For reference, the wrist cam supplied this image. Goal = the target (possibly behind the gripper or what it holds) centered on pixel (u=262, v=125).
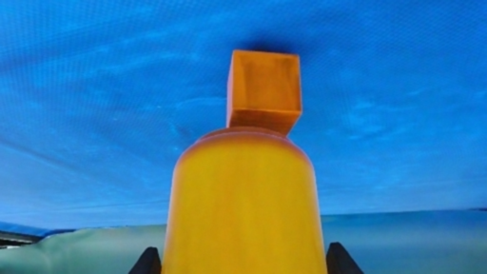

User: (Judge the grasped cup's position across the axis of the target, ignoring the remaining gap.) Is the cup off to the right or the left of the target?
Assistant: It's off to the left.
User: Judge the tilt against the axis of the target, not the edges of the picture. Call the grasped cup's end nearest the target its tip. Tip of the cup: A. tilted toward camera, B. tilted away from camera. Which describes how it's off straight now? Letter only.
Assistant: B
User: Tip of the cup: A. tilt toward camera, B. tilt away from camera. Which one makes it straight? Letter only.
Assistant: A
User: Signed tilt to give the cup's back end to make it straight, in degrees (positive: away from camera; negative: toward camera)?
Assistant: +9.1°
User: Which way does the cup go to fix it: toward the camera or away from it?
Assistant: Away from the camera, 3 mm.
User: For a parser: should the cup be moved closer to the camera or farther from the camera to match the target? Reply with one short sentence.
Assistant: It should be moved farther from the camera.
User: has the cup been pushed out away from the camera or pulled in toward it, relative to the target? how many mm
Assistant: pulled in toward the camera, 3 mm
